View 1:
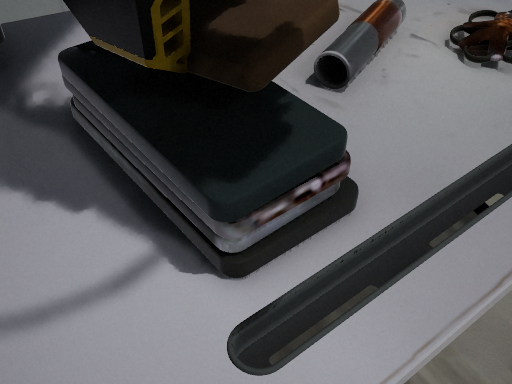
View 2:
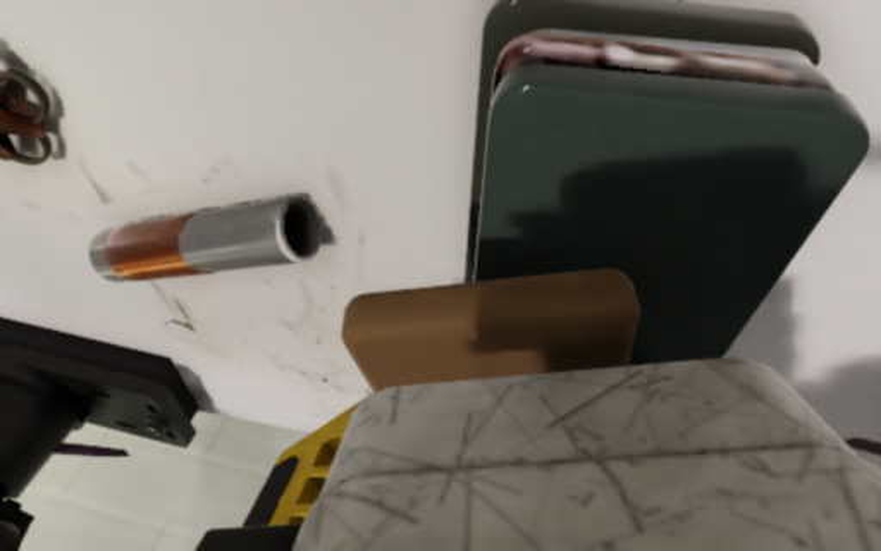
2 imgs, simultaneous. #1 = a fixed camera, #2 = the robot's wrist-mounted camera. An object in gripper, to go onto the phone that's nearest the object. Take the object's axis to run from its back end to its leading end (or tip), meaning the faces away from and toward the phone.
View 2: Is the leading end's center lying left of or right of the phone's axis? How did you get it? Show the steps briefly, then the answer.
Leading end at [500, 378], phone at [591, 339]
Gap along the axis ≈ 18.7 mm
Pushed straight on, it lands at [509, 328]
Its miss has a component of 82.3 px left
Scale that way ≈ 3.38 px/mm
Offset = 82.3 / 3.38 = 24.3 mm
Answer: left
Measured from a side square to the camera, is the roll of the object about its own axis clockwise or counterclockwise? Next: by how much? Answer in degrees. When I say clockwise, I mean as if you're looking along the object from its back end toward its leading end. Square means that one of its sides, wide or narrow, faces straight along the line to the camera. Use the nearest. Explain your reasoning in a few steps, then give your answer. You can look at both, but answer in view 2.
Across its leading end, its midline runs from [395, 388] to [611, 368]
Square to the camera, that would run from [393, 385] to [611, 371]
So it's rolled about 3° counterclockwise
Answer: counterclockwise, 3°
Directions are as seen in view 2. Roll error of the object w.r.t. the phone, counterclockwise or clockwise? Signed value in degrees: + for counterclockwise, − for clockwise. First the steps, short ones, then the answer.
Across its leading end, its midline runs from [395, 388] to [611, 368]
Matched to the phone, that would run from [391, 378] to [608, 378]
So it's rolled about 11° counterclockwise
Answer: 11
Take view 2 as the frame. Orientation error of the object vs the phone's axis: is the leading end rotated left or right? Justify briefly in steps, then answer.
Leading end at [500, 378]
10 mm back along its center line: [503, 412]
If it were straight, that would be at [494, 409]
The difference has a component of 8.4 px right
At about 3.72 px/mm, that's 8.4 / 3.72 = 2.3 mm
Its back end leans asin(2.3 / 10) = 13° that way, so its leading end points left
Answer: left
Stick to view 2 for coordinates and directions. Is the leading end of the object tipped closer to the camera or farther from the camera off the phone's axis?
closer
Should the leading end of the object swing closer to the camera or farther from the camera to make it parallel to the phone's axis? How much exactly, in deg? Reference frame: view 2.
farther, 6°
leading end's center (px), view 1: [225, 35]
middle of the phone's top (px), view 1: [188, 87]
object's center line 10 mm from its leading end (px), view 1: [219, 16]
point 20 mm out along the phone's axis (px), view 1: [184, 49]
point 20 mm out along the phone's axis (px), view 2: [588, 396]
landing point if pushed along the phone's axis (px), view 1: [226, 70]
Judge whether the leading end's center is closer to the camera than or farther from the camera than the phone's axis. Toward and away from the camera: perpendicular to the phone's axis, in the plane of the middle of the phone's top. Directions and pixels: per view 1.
farther
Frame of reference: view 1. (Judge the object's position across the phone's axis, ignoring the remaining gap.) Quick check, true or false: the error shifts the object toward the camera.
False
